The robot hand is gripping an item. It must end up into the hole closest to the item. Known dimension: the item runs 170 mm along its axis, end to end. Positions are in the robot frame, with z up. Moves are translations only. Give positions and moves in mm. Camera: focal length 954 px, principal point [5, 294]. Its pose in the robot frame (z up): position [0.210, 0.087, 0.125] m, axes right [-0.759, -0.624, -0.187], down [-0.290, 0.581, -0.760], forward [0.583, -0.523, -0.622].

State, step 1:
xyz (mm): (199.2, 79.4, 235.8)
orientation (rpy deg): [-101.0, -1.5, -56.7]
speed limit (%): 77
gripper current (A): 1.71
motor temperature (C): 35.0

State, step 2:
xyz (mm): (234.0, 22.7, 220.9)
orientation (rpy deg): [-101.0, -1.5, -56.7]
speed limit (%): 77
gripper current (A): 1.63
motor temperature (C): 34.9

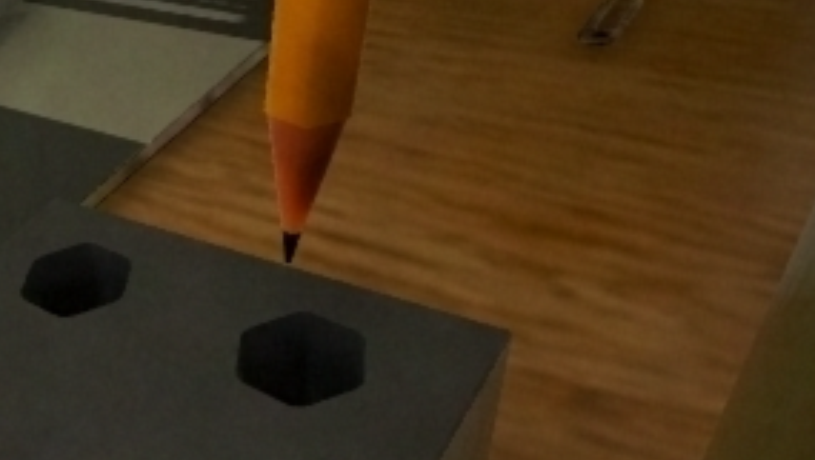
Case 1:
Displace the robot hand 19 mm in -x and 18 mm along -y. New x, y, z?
(215.0, 4.7, 220.9)
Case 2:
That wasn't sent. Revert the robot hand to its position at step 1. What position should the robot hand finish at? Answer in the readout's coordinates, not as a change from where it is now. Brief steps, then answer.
Now at (234.0, 22.7, 220.9)
Move by (-34.8, 56.7, 14.9)
x: 234.0 - 34.8 = 199.2
y: 22.7 + 56.7 = 79.4
z: 220.9 + 14.9 = 235.8
=> (199.2, 79.4, 235.8)
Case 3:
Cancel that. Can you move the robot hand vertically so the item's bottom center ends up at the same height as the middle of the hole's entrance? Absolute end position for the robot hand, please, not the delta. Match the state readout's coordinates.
(234.0, 22.7, 211.5)
